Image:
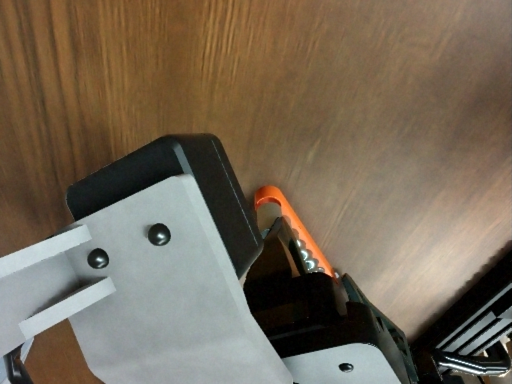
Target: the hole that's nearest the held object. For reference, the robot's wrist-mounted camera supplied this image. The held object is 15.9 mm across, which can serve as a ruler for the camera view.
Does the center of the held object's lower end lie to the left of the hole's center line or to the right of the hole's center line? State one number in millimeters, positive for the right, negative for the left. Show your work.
Leading end at (269, 209), hole at (268, 206)
Gap along the axis ≈ 2.8 mm
Pushed straight in, it lands at (268, 206)
Its miss has a component of 0.1 px to the right
Scale that way ≈ 1.54 px/mm
Offset = 0.1 / 1.54 = 0.1 mm
Answer: 0.1
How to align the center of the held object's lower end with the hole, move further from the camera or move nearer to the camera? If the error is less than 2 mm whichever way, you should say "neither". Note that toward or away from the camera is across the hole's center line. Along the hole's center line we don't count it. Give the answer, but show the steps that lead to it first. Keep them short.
Leading end at (269, 209), hole at (268, 206)
Gap along the axis ≈ 2.8 mm
Pushed straight in, it lands at (268, 206)
Its miss has a component of 0.0 px further from the camera
Scale that way ≈ 1.14 px/mm
Offset = 0.0 / 1.14 = 0.0 mm
Answer: neither
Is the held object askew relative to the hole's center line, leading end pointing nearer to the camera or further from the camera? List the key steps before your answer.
If it were straight, the held object would be seen about 43° from end-on
It's seen about 49° from end-on
Its tail end leans 49 - 43 = 6° further from the camera, so its leading end points nearer to the camera
Answer: nearer
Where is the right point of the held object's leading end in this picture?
(281, 208)
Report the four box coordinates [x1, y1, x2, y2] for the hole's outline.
[256, 197, 281, 215]
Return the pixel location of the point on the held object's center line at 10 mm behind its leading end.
(270, 222)
